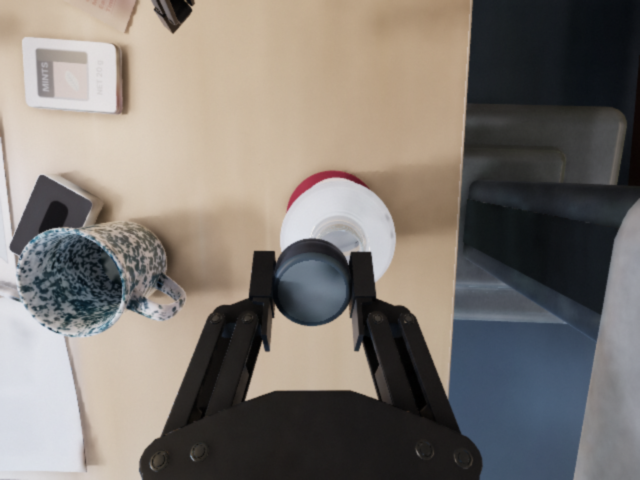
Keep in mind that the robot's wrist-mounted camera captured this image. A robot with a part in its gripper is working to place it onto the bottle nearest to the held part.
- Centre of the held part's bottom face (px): (312, 273)
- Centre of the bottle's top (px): (338, 253)
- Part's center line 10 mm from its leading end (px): (312, 283)
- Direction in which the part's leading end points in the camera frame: [-0.02, -0.31, 0.95]
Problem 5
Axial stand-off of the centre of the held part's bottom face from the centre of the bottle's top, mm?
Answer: Hard to tell when looking along the axis: probably 22 to 41 mm. A look from the side would settle it.
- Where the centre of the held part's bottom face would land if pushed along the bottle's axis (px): (314, 259)
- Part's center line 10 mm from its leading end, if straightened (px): (310, 279)
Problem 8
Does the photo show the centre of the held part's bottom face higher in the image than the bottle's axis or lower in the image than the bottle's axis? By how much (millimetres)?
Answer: 3 mm lower
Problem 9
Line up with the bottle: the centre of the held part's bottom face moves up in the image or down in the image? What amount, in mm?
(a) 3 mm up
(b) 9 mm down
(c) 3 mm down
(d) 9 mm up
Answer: a
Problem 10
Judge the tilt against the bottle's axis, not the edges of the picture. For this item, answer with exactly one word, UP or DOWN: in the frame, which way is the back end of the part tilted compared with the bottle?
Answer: DOWN
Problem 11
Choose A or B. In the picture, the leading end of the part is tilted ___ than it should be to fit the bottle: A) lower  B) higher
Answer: B
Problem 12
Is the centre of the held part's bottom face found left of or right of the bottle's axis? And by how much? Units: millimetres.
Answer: 11 mm left
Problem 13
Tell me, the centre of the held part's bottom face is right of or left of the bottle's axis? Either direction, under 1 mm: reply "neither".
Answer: Left
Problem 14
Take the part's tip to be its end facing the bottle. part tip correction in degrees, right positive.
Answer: 3
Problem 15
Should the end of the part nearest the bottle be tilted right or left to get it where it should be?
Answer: right
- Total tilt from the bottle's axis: 9°
